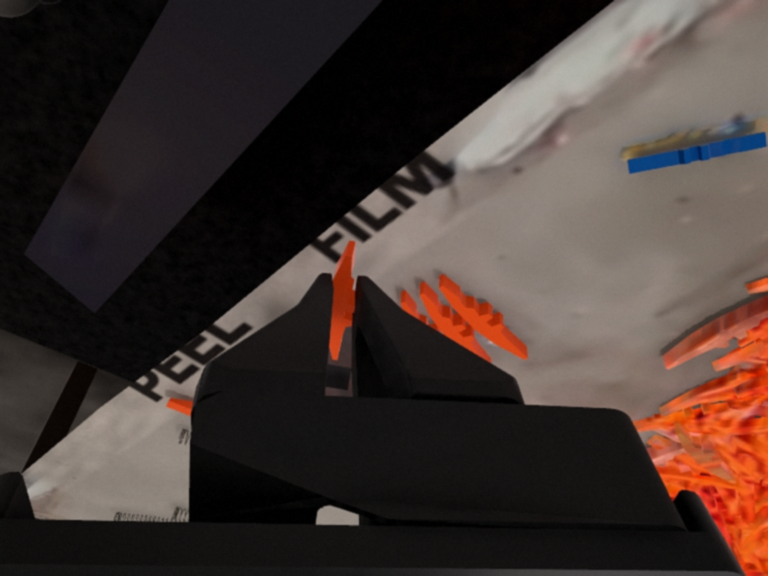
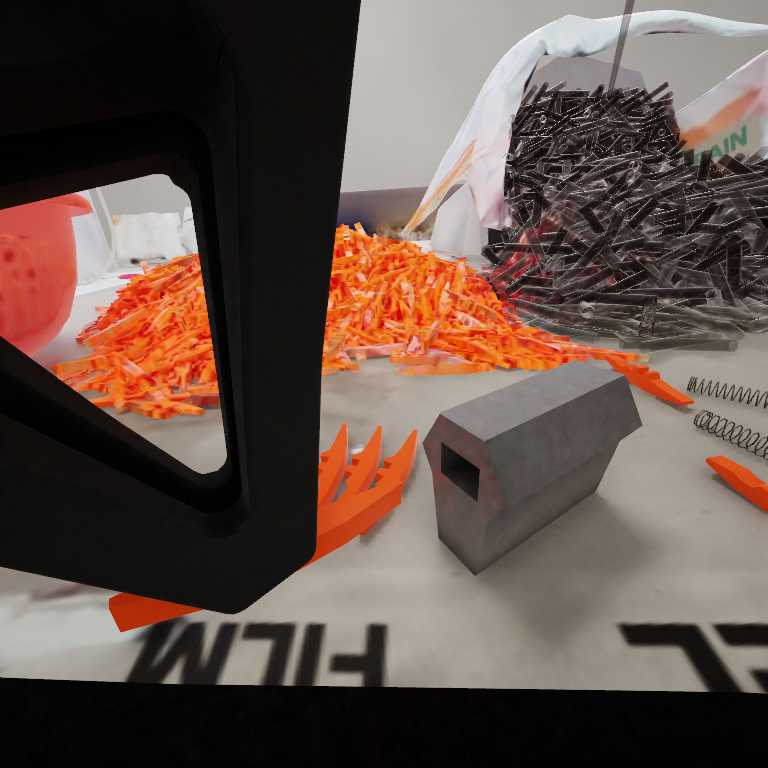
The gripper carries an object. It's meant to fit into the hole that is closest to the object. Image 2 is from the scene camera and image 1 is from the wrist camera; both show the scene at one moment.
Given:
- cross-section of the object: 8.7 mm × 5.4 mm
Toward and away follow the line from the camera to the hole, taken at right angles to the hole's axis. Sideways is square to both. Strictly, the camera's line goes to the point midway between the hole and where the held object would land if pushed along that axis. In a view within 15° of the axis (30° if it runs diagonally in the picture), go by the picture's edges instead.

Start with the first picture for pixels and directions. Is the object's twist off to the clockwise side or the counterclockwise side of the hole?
clockwise
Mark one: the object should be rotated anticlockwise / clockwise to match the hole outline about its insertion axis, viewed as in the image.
anticlockwise
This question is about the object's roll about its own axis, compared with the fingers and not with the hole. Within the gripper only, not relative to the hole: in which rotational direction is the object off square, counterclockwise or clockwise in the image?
Clockwise
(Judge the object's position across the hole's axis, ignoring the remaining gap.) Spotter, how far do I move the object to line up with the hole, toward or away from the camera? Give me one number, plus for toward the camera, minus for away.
-2 mm
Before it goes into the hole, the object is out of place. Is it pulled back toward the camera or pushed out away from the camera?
Pulled back
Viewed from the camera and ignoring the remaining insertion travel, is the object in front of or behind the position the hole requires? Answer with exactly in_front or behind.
in_front
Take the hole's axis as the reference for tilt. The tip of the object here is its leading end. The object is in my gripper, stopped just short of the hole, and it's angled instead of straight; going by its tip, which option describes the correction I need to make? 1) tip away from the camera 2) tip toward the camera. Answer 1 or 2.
2
